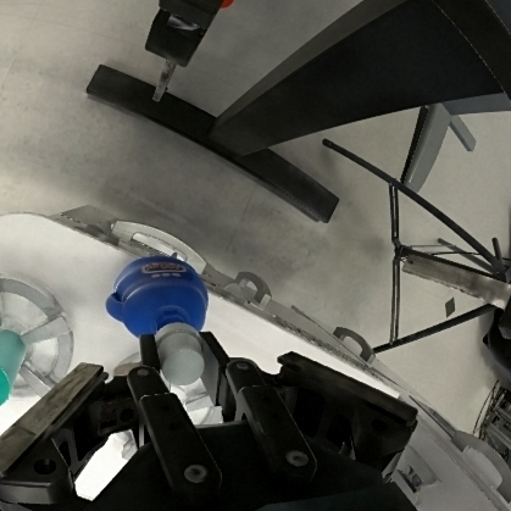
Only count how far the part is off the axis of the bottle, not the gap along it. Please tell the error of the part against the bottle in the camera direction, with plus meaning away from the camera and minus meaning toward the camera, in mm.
-5.9 mm
